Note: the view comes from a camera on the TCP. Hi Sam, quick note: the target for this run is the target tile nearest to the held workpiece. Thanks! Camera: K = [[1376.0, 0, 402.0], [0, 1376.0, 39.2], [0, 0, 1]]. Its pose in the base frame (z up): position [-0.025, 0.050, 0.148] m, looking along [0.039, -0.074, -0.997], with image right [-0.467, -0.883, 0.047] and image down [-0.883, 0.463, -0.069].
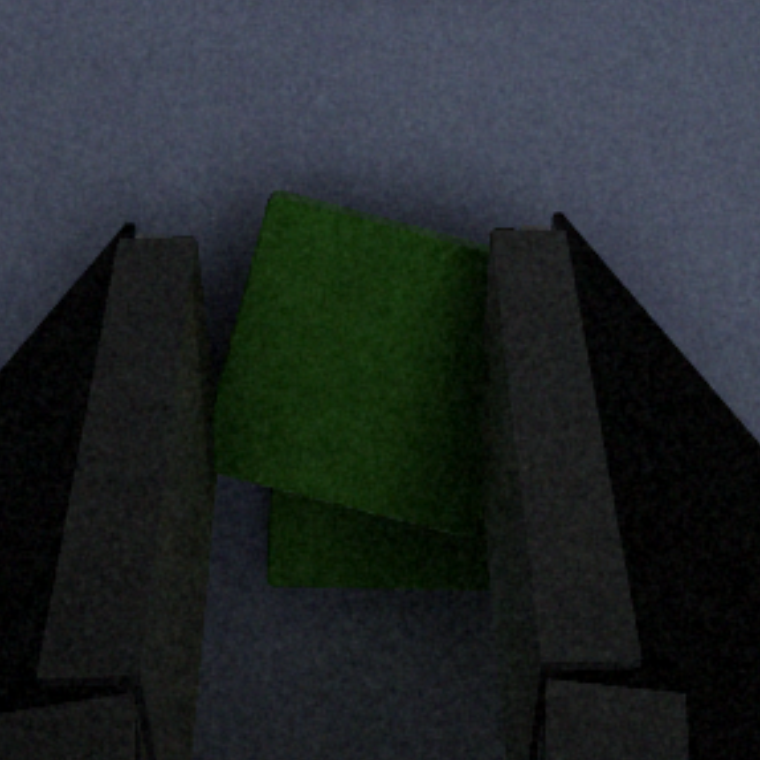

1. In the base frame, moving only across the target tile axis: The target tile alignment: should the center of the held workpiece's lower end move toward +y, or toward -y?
+y

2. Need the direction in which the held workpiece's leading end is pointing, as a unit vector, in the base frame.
[0.18, -0.12, -0.98]

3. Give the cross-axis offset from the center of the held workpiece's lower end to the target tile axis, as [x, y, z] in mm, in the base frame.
[-12.5, 3.3, 0.0]

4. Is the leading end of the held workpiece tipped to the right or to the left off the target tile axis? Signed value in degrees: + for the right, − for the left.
1

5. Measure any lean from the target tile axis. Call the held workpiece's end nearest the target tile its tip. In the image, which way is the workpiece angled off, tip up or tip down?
Tip up

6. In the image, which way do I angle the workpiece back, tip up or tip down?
Tip down

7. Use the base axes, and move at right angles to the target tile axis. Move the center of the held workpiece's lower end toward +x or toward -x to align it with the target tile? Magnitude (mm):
-x, 12.5 mm

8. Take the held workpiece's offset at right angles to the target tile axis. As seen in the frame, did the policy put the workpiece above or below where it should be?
Above

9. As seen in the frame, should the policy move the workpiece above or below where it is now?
Below

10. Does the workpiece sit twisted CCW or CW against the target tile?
It sits twisted 13° CW.

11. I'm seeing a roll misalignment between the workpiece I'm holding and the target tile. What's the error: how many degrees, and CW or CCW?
13° CW

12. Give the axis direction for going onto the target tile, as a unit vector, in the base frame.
[0.00, 0.00, -1.00]

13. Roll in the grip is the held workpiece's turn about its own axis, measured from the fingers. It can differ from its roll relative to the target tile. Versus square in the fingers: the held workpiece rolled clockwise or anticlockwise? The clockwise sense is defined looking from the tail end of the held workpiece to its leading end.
clockwise
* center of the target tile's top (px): (399, 459)
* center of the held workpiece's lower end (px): (374, 358)
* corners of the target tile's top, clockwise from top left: (274, 324), (530, 331), (523, 594), (264, 589)
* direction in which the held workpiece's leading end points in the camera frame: [-0.02, -0.15, 0.99]
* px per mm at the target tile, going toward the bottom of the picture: 10.1
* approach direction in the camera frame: [-0.05, 0.07, 1.00]
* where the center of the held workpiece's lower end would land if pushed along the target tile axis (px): (369, 332)
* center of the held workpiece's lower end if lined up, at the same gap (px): (407, 502)
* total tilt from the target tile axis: 13 degrees
